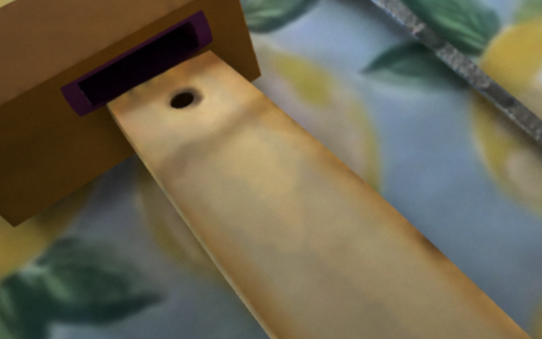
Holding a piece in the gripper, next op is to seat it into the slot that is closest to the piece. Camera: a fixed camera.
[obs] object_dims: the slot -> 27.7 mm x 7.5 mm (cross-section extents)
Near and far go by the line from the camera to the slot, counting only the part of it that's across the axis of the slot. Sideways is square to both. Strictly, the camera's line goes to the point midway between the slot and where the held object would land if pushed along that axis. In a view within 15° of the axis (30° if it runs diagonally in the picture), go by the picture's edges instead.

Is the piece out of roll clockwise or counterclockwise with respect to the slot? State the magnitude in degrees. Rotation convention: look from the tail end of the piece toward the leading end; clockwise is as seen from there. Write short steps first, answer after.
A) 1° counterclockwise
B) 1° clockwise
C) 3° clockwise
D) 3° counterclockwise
Across its leading end, its midline runs from (109, 112) to (206, 60)
Matched to the slot, that would run from (110, 114) to (206, 58)
So it's rolled about 3° clockwise
Answer: C
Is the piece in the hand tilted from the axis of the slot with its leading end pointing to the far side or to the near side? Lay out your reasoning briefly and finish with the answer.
Leading end at (159, 85)
50 mm back along its center line: (283, 215)
If it were straight, that would be at (285, 229)
The difference has a component of 11.5 px to the near side
At about 3.07 px/mm, that's 11.5 / 3.07 = 3.7 mm
Its tail end leans asin(3.7 / 50) = 4° that way, so its leading end points to the far side
Answer: far side
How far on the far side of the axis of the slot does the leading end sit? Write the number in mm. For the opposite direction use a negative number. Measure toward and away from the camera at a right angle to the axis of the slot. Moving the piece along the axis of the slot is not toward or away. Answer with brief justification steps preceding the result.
Leading end at (159, 85), slot at (142, 64)
Gap along the axis ≈ 1.3 mm
Pushed straight in, it lands at (157, 82)
Its miss has a component of 23.3 px to the far side
Scale that way ≈ 3.79 px/mm
Offset = 23.3 / 3.79 = 6.1 mm
Answer: 6.1
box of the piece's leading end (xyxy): [107, 52, 208, 117]
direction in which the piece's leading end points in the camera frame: [-0.58, -0.54, 0.61]
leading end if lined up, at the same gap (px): (145, 67)
